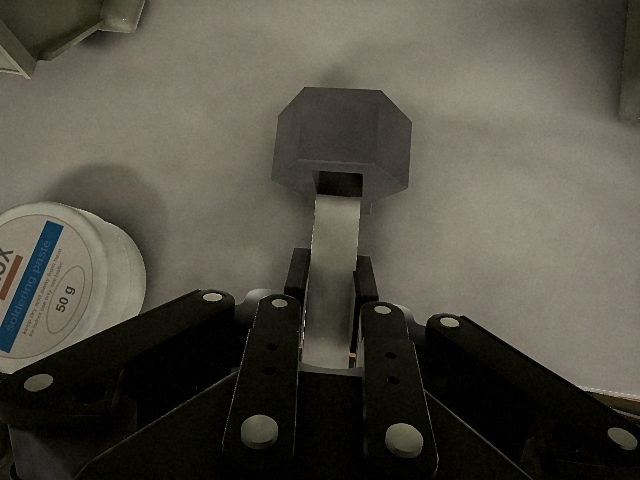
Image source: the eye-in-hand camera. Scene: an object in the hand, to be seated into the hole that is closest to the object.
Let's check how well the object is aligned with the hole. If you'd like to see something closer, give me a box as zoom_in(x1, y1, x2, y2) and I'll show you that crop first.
zoom_in(200, 80, 510, 390)
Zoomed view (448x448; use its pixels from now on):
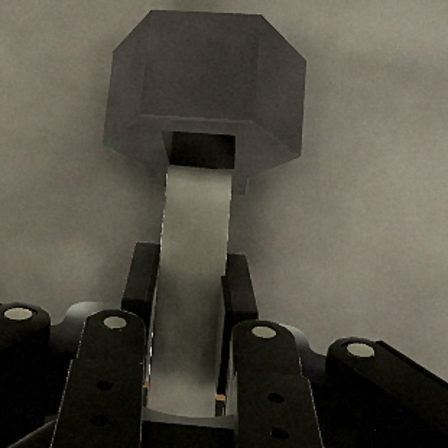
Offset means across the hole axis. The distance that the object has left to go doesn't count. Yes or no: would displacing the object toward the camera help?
Yes
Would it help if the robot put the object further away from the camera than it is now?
No
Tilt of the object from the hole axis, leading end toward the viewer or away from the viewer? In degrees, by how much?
Toward, 1°
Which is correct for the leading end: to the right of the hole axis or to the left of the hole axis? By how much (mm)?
0 mm
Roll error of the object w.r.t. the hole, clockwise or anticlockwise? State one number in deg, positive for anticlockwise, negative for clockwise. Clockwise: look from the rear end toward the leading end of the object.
-6
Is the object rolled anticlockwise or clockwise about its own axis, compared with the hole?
Clockwise
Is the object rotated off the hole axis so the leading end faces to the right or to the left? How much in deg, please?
0°
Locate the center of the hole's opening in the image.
[200, 151]
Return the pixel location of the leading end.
[197, 176]
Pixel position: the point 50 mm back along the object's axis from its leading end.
[181, 370]
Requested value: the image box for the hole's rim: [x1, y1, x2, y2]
[159, 130, 235, 169]
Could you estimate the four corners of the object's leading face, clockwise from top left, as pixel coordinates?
[168, 161], [232, 167], [223, 189], [166, 184]
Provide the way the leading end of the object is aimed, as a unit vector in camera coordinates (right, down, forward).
[0.09, -0.98, 0.18]
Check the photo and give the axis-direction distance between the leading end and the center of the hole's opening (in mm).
3 mm
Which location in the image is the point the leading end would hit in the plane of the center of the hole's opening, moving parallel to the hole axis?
[198, 166]
